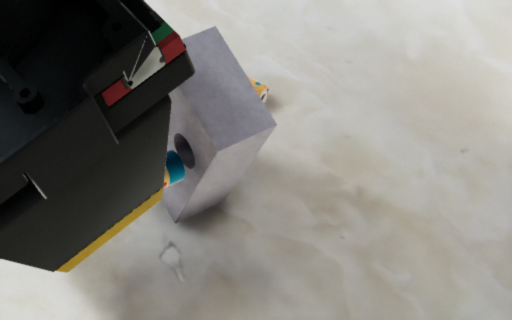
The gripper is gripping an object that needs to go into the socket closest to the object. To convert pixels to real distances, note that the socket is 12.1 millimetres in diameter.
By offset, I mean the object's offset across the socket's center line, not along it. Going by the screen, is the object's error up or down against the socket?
The error is down on the screen.
